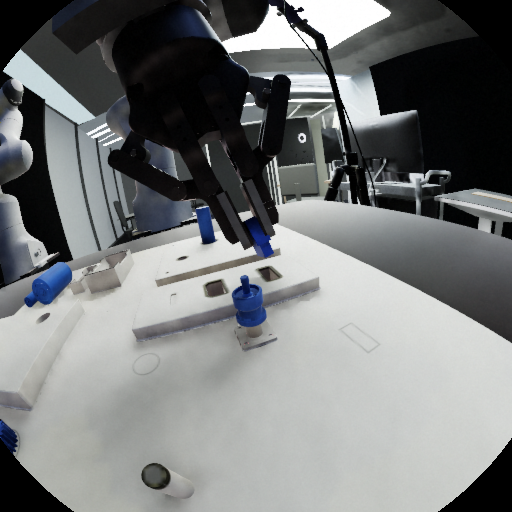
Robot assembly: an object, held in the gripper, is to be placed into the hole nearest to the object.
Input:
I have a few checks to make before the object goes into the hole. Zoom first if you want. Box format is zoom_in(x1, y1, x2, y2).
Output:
zoom_in(220, 200, 330, 310)
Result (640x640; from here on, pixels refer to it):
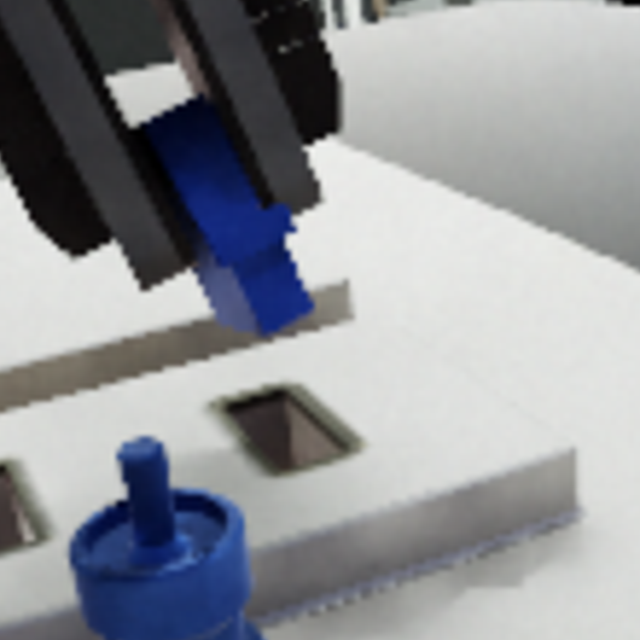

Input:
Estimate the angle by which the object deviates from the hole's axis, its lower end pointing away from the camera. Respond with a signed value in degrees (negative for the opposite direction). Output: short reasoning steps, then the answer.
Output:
If it were straight, the object would be seen about 69° from end-on
It's seen about 79° from end-on
Its tail end leans 79 - 69 = 10° away from the camera, so its lower end points toward the camera
Answer: -10

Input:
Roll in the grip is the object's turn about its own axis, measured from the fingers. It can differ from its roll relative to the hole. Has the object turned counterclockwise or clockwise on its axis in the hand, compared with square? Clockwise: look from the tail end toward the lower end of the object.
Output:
counterclockwise

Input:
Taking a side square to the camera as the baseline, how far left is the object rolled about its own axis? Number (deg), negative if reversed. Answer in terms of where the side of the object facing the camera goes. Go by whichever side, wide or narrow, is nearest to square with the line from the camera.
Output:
-14

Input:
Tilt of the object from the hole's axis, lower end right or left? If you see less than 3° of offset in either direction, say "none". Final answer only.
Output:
right

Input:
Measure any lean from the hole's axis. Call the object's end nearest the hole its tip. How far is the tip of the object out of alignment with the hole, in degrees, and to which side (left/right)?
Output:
17 degrees, right

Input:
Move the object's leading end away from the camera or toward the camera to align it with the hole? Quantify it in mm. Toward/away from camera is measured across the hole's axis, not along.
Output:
toward, 0.3 mm
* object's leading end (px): (266, 318)
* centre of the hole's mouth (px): (281, 426)
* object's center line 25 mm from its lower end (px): (169, 115)
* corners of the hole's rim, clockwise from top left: (220, 405), (286, 387), (349, 448), (276, 469)
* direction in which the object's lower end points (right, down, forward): [0.43, 0.89, 0.17]
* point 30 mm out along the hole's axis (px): (245, 176)
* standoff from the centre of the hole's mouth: 13.3 mm
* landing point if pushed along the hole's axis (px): (281, 424)
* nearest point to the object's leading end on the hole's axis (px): (266, 319)
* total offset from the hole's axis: 0.3 mm
